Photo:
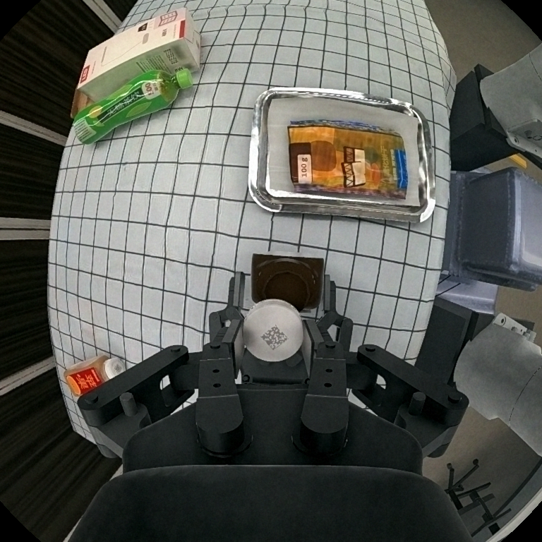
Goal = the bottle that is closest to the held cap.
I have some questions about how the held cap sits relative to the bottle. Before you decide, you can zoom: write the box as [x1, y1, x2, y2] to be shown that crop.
[210, 220, 370, 380]
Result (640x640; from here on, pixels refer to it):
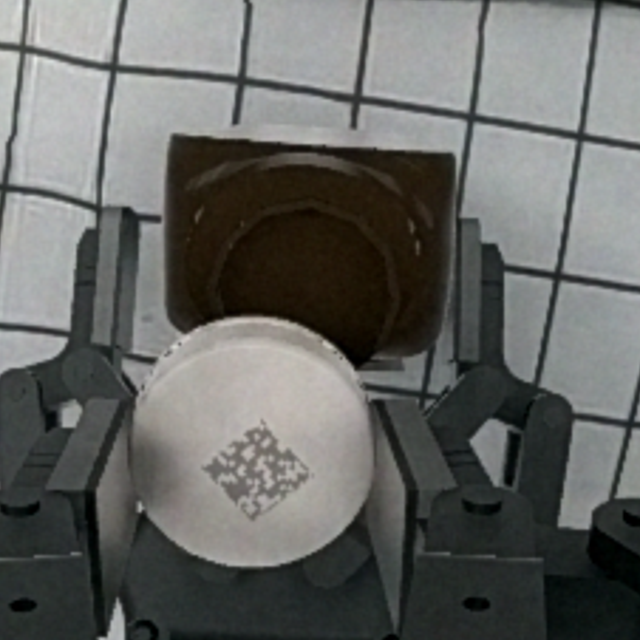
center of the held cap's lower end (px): (252, 430)
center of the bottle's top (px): (303, 296)
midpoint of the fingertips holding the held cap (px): (252, 470)
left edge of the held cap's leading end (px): (133, 429)
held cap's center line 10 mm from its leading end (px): (251, 453)
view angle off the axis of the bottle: 11°
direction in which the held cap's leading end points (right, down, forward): [0.02, -0.12, 0.99]
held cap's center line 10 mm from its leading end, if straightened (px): (248, 452)
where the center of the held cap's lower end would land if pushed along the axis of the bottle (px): (257, 406)

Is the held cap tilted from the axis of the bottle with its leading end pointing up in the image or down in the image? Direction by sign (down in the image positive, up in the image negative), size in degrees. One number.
-1

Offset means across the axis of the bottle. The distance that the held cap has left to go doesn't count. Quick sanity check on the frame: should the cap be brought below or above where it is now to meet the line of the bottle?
Above
